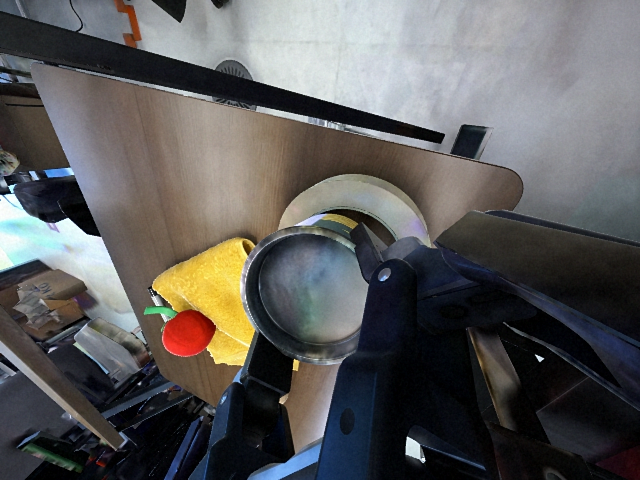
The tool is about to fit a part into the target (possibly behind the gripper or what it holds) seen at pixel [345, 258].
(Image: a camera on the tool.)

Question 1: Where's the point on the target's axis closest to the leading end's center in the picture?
(341, 266)
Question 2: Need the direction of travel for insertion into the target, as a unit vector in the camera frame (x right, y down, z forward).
[0.33, -0.44, 0.84]
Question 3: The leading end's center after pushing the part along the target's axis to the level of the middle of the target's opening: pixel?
(333, 251)
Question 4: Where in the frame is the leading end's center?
(329, 259)
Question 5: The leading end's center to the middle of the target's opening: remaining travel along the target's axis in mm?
11 mm
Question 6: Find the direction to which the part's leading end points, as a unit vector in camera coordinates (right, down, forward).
[0.20, -0.24, 0.95]
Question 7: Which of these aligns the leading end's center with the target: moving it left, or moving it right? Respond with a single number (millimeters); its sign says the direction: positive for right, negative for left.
10
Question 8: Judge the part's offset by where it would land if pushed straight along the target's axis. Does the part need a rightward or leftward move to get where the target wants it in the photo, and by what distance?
Rightward, 10 mm
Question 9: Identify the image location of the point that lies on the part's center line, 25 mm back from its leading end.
(322, 273)
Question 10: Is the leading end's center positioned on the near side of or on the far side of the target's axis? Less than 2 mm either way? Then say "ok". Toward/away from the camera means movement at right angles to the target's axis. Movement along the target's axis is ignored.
ok
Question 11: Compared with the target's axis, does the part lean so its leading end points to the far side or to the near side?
Far side
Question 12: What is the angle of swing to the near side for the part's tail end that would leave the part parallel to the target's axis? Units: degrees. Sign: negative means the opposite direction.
-15
